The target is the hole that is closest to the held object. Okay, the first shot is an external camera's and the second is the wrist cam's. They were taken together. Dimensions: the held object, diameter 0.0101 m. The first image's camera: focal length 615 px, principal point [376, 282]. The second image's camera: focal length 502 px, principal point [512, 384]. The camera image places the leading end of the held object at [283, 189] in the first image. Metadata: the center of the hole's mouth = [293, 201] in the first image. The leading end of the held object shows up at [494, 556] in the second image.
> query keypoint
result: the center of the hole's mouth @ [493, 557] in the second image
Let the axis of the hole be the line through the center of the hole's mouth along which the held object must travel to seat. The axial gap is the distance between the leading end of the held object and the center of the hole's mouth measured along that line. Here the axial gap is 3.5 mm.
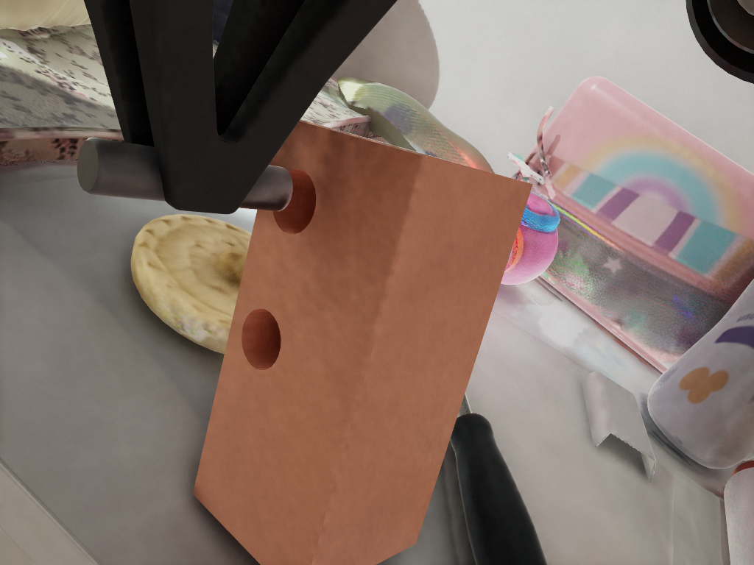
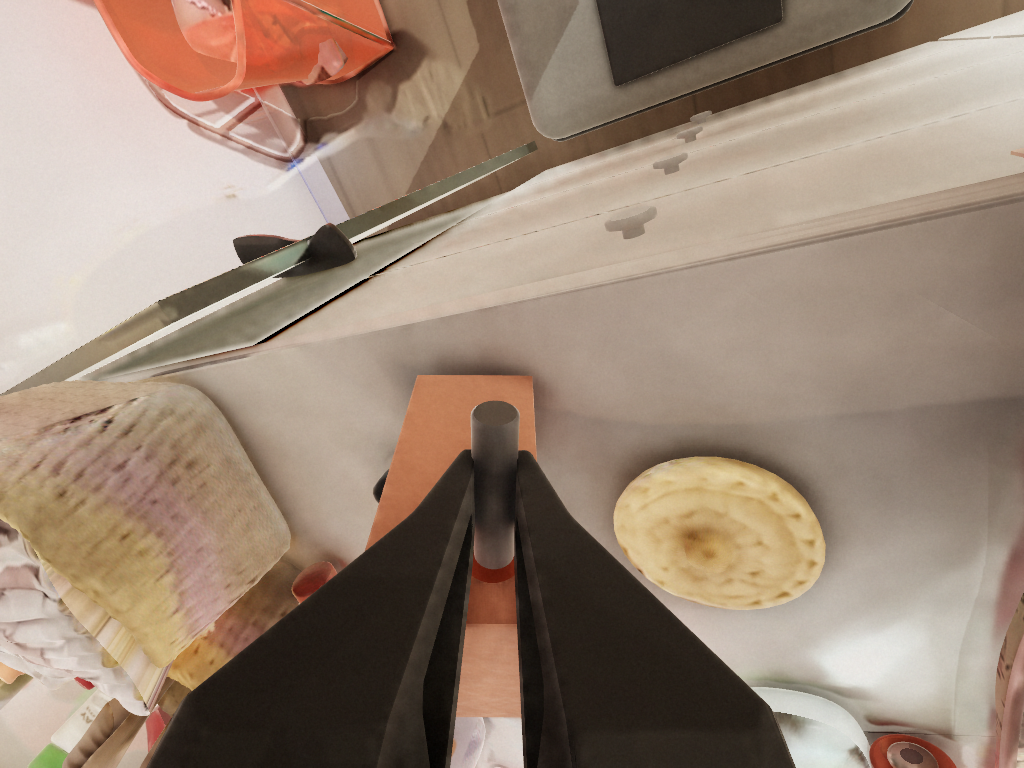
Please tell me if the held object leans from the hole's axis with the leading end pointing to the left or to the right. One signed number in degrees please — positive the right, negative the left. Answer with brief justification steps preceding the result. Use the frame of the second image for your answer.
Leading end at [494, 556]
30 mm back along its center line: [494, 466]
If it were straight, that would be at [492, 468]
The difference has a component of 2.8 px to the right
At about 4.53 px/mm, that's 2.8 / 4.53 = 0.6 mm
Its back end leans asin(0.6 / 30) = 1° that way, so its leading end points to the left
Final answer: -1
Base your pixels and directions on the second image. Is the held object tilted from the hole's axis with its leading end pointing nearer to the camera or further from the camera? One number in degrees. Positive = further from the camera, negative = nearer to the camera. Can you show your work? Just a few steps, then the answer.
If it were straight, the held object would be seen about 37° from end-on
It's seen about 39° from end-on
Its back end leans 39 - 37 = 2° further from the camera, so its leading end points nearer to the camera
Final answer: -2
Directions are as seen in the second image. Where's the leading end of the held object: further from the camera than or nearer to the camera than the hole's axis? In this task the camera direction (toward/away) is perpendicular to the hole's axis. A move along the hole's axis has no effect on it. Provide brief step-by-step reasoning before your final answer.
The second image: leading end at [494, 556], hole at [493, 557]
The first image: leading end at [283, 189], hole at [293, 201]
Let g be the gap along the axis, d the offset away from the second image's camera, and s the offset to the right in the second image
s ≈ 0.2 mm
In the second image it looks 0.2 mm out along the axis: 0.61 g + 0.79 d = 0.2
In the first image it looks -2.4 mm across the axis (down is positive): 0.99 d - 0.12 s = -2.4
Solving: g = 3.4 mm, d = -2.4 mm
Final answer: Nearer
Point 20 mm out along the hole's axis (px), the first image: [222, 191]
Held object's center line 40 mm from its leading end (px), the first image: [112, 168]
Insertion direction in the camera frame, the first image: [0.65, 0.00, 0.76]
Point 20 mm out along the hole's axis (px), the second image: [492, 503]
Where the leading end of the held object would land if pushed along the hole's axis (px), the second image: [494, 565]
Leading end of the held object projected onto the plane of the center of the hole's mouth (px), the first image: [295, 191]
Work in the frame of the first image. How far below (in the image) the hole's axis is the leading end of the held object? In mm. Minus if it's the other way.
-2.4
